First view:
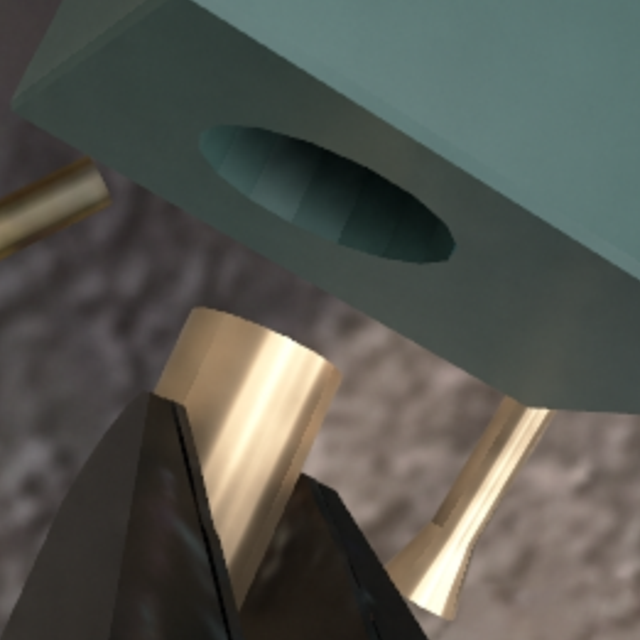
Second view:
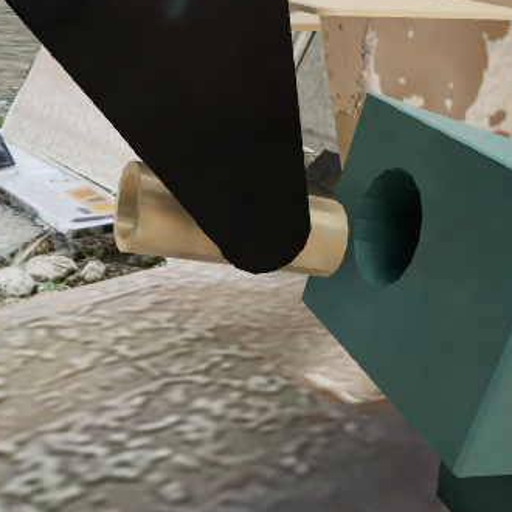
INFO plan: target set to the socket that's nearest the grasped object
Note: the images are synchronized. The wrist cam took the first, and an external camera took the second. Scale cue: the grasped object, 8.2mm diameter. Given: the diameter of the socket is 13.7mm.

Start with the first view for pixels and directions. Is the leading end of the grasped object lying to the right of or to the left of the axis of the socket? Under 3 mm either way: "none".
none
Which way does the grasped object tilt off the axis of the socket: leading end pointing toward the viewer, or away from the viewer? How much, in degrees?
1° toward
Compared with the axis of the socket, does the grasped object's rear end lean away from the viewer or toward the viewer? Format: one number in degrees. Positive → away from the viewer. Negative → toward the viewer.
1
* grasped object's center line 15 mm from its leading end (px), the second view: (189, 216)
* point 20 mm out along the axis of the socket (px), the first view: (152, 566)
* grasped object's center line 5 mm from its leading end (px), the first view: (226, 434)
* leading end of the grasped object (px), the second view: (327, 238)
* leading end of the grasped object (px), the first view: (266, 344)
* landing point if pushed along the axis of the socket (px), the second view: (385, 249)
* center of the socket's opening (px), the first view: (325, 197)
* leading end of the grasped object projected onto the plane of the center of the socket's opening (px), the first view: (327, 214)
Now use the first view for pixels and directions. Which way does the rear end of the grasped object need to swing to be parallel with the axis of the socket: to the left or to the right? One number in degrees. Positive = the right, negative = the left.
-1
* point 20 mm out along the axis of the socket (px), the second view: (216, 193)
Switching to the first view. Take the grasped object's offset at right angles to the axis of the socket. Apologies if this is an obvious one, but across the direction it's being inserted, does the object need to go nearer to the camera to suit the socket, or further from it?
nearer
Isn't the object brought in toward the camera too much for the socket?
No
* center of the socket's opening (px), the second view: (386, 227)
